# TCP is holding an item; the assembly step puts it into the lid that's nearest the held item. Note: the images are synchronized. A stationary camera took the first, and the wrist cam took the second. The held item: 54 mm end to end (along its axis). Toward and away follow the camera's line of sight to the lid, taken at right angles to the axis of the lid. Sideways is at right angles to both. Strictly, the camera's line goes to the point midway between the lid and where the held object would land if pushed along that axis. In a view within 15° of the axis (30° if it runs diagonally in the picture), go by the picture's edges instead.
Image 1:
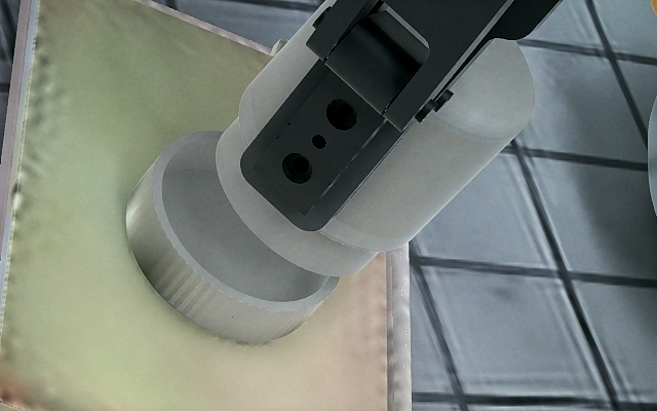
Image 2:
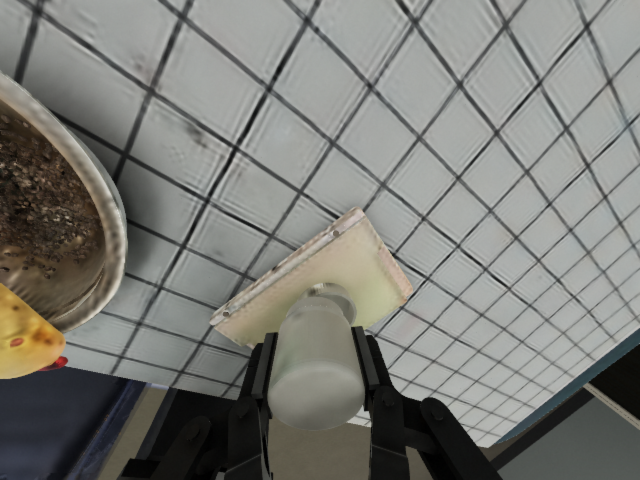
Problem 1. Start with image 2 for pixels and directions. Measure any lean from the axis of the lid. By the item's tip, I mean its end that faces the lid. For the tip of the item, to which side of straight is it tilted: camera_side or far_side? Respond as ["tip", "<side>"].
["tip", "far_side"]

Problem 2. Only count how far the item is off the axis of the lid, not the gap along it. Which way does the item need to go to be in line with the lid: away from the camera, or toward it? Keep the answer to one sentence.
It needs to go away from the camera.

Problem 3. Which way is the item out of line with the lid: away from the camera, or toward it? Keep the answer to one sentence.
It is out of line toward the camera.

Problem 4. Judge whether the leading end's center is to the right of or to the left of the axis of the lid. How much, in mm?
Left, 9.1 mm

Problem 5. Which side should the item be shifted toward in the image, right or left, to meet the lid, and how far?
Right, 9.1 mm

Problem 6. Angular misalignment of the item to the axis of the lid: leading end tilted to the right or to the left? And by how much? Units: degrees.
Right, 7°

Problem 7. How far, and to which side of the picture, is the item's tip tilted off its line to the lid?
7° to the right
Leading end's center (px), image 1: (295, 197)
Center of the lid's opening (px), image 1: (249, 218)
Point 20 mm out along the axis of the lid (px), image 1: (296, 163)
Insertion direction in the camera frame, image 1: [-0.51, 0.57, 0.64]
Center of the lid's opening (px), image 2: (327, 317)
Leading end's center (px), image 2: (314, 320)
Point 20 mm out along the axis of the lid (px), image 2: (333, 339)
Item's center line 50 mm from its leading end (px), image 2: (316, 394)
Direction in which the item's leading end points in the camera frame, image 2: [-0.04, -0.35, 0.93]
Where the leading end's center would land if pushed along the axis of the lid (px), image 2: (313, 316)
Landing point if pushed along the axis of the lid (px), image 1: (284, 210)

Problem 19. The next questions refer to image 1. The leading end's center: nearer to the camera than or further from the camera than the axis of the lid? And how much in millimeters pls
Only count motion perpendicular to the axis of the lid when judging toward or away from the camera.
Further, 9.4 mm
